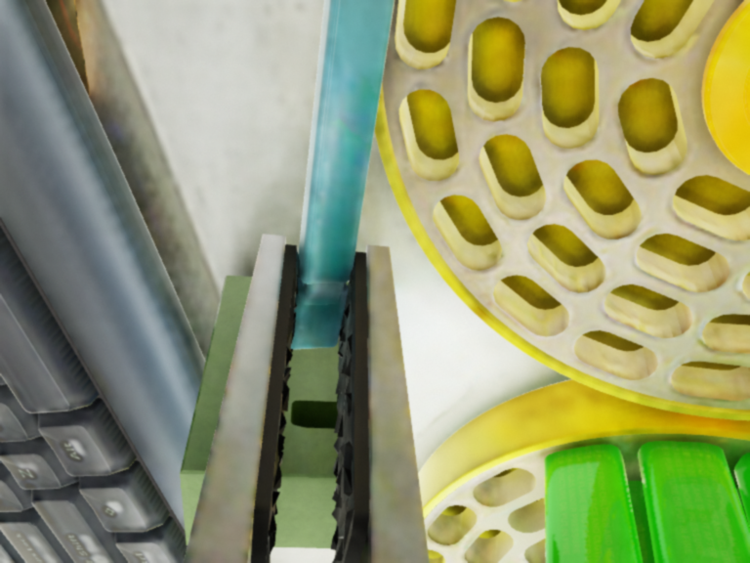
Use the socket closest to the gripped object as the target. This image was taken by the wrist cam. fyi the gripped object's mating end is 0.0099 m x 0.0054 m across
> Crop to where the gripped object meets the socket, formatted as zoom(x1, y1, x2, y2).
zoom(110, 120, 510, 520)
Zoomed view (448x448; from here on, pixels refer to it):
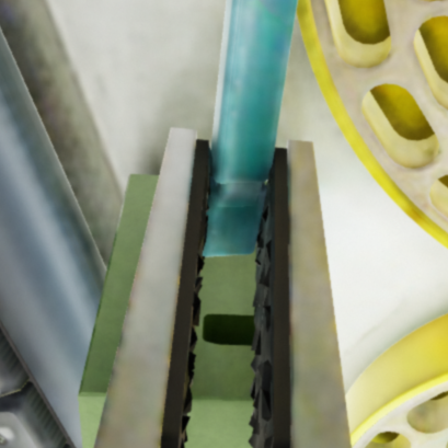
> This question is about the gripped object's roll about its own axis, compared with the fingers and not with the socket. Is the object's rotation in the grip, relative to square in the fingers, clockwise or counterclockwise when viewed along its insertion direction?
Counterclockwise
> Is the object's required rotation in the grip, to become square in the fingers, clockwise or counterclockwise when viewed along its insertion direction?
Clockwise
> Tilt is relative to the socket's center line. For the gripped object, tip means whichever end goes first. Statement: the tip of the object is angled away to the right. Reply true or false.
false
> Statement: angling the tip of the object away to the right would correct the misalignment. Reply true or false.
true
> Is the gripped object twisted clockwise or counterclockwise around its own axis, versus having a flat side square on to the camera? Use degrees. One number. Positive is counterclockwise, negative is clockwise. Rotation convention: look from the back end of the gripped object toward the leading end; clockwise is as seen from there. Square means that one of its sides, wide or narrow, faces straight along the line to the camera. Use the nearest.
+15
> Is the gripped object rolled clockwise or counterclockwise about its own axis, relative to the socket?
counterclockwise
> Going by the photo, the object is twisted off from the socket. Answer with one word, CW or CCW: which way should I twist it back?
CW
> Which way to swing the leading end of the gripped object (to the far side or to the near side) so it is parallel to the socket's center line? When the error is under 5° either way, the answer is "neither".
neither
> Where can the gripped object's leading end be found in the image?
x=224, y=248
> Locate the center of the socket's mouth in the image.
x=236, y=329
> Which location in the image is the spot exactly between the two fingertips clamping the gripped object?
x=235, y=191
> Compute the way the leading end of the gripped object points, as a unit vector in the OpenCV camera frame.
[-0.16, 0.82, 0.55]
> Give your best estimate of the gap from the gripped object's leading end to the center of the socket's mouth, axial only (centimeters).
1.9
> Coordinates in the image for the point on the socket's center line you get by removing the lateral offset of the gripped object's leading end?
x=241, y=249
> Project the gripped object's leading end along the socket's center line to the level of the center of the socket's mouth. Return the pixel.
x=220, y=329
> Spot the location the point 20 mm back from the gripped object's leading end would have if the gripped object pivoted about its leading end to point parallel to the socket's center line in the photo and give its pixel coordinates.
x=230, y=149
